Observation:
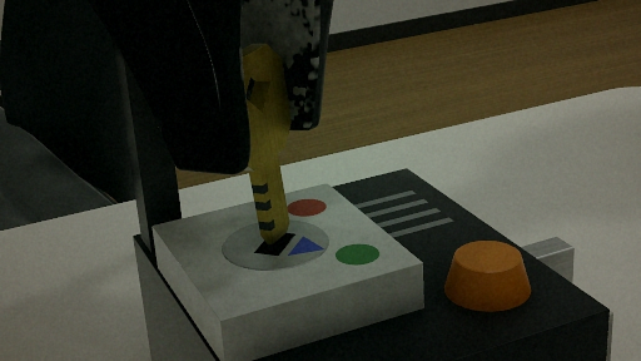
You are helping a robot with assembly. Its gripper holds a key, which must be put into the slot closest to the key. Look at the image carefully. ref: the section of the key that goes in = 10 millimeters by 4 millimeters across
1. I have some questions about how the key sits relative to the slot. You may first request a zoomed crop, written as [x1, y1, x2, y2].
[180, 140, 380, 340]
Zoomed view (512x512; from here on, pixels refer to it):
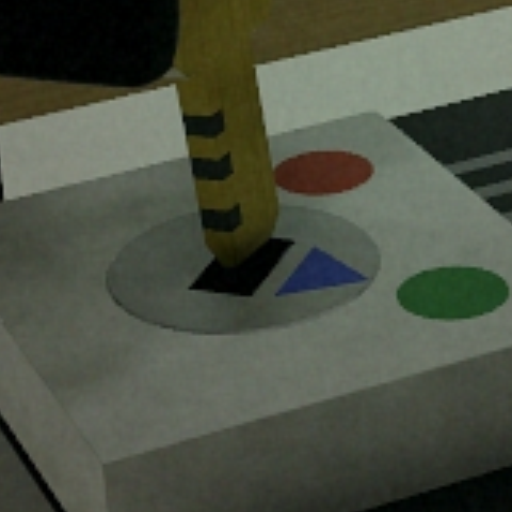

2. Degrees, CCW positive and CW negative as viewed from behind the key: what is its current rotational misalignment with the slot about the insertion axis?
-8°

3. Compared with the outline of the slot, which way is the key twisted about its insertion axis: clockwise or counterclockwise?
It's twisted clockwise.

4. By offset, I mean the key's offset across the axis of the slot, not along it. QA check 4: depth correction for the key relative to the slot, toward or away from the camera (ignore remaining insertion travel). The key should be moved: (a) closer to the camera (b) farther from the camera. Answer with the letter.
a

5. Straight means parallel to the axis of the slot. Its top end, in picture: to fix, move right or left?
right

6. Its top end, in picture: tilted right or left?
left

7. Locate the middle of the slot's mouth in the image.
(243, 264)

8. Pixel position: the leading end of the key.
(247, 251)

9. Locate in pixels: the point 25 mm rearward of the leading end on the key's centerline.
(209, 39)

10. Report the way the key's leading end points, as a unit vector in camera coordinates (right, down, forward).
[0.15, 0.91, 0.38]

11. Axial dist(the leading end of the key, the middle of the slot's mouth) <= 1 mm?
Yes

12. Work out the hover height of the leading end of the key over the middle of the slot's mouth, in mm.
0.4 mm

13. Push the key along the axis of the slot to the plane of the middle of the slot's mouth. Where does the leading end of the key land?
(247, 254)

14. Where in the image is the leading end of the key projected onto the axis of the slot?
(242, 261)
